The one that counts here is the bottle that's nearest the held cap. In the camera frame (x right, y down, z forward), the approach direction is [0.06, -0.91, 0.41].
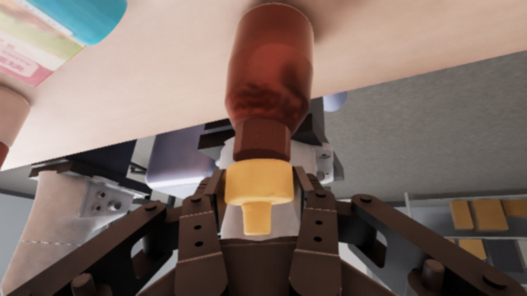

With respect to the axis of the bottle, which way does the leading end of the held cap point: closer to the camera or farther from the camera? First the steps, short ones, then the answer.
If it were straight, the held cap would be seen about 70° from end-on
It's seen about 76° from end-on
Its back end leans 76 - 70 = 6° farther from the camera, so its leading end points closer to the camera
Answer: Closer
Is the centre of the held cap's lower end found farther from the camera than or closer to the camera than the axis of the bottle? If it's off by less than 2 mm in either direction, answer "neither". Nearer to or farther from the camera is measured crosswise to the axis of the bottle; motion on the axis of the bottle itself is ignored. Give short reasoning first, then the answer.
Leading end at (259, 167), bottle at (261, 159)
Gap along the axis ≈ 3.5 mm
Pushed straight on, it lands at (259, 161)
Its miss has a component of 2.0 px farther from the camera
Scale that way ≈ 0.59 px/mm
Offset = 2.0 / 0.59 = 3.4 mm
Answer: Farther
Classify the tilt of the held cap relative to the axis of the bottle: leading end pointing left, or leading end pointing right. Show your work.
Leading end at (259, 167)
30 mm back along its center line: (261, 217)
If it were straight, that would be at (255, 216)
The difference has a component of 5.5 px right
At about 1.75 px/mm, that's 5.5 / 1.75 = 3.1 mm
Its back end leans asin(3.1 / 30) = 6° that way, so its leading end points left
Answer: Left
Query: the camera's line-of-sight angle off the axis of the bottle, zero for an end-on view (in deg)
69
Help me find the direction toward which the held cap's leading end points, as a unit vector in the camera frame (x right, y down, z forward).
[-0.04, -0.95, 0.32]
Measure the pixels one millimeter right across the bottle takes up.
1.6
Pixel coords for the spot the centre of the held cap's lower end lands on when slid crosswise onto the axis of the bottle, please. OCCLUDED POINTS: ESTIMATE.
(260, 165)
